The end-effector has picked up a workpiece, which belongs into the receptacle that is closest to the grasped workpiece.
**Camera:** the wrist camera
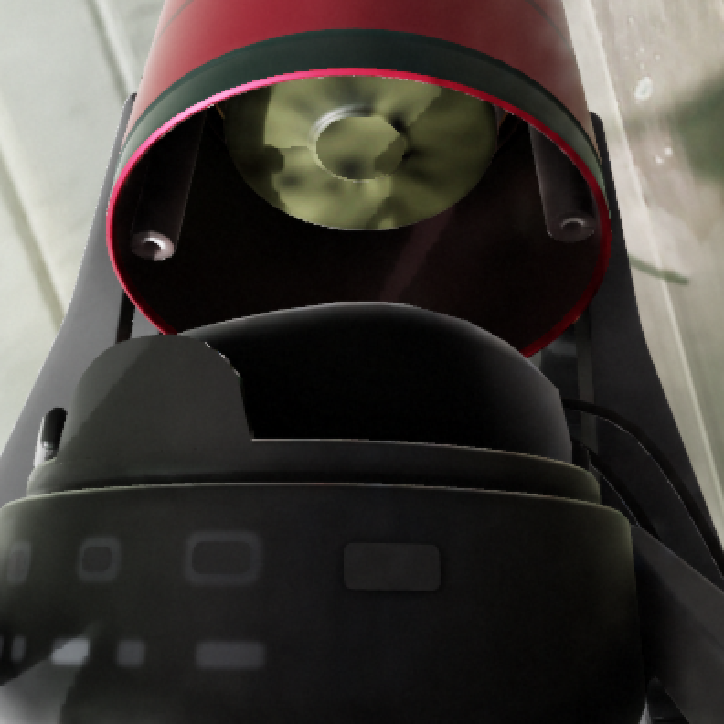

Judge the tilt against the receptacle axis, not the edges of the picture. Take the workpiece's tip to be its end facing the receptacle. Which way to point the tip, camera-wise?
Away from the camera.

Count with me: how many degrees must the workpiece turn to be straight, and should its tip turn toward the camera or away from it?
19.7 degrees, away from the camera.

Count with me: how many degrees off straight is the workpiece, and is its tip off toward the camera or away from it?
19.7 degrees, toward the camera.
